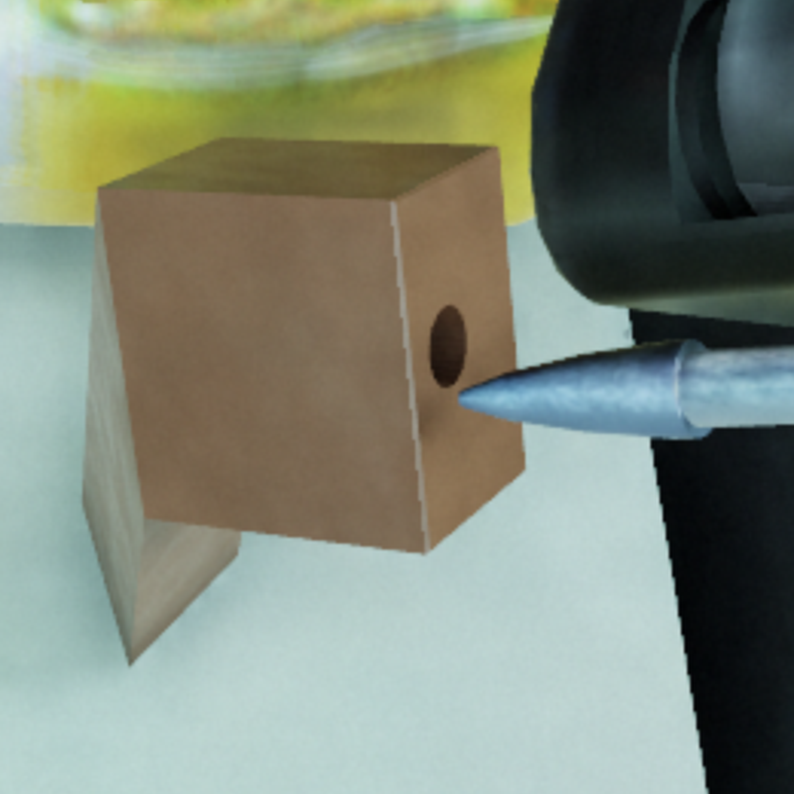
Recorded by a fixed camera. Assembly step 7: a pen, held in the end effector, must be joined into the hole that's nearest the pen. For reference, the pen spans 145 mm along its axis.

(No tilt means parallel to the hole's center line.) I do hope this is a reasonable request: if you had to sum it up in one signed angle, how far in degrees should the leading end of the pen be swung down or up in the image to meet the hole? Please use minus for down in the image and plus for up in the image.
+6°
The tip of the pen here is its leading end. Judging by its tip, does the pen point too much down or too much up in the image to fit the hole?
down
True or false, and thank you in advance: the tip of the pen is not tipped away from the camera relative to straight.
False
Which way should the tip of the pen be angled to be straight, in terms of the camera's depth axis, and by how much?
Toward the camera, 9°
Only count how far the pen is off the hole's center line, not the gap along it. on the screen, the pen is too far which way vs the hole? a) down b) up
a
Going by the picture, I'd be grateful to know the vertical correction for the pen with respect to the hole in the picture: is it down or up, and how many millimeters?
Up, 5.6 mm
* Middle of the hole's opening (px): (448, 346)
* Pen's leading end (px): (463, 398)
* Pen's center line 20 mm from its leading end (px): (617, 391)
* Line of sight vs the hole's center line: 62 degrees
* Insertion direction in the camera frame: [-0.90, -0.06, 0.44]
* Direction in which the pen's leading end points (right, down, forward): [-0.82, 0.06, 0.57]
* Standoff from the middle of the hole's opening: 0.0028 m
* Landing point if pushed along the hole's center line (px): (441, 396)
